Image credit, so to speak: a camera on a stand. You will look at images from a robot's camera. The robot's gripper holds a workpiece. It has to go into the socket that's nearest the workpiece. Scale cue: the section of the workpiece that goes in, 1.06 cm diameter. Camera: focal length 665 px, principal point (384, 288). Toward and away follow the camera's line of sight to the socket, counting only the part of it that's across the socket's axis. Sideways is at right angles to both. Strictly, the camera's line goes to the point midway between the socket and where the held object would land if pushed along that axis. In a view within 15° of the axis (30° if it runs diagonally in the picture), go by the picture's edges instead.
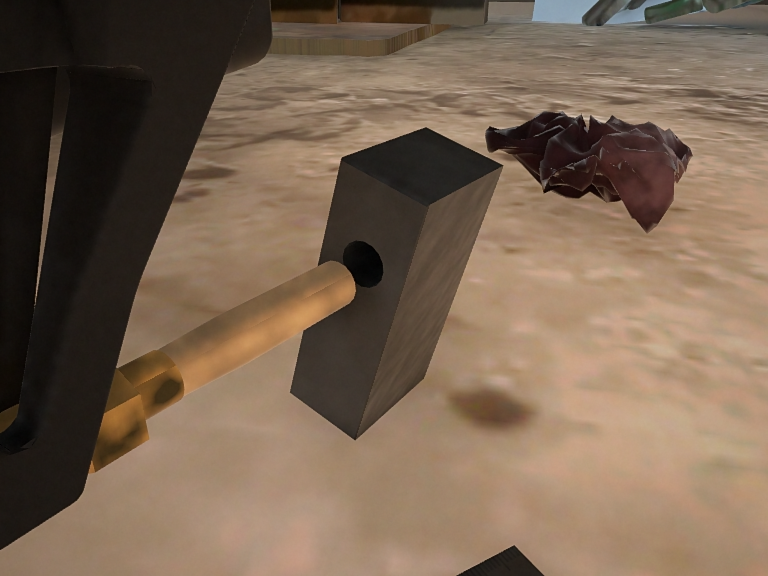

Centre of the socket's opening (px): (362, 264)
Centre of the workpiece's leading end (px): (336, 283)
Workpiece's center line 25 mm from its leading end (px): (258, 325)
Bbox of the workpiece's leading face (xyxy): [319, 260, 355, 305]
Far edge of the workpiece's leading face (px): (322, 291)
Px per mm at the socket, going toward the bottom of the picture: 4.2
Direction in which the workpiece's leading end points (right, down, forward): [0.58, -0.35, 0.74]
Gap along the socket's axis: 9.1 mm
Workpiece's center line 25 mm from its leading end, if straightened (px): (260, 328)
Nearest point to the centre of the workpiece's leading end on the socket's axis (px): (339, 278)
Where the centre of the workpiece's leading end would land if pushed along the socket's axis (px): (360, 269)
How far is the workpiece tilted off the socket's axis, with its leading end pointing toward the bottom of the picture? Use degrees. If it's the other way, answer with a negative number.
1
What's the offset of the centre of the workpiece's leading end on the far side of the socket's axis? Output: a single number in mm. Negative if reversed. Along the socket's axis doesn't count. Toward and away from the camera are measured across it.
1.5
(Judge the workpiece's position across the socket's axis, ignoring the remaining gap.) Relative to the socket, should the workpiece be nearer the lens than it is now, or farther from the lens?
Nearer
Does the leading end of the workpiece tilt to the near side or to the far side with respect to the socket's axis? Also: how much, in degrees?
1° to the near side
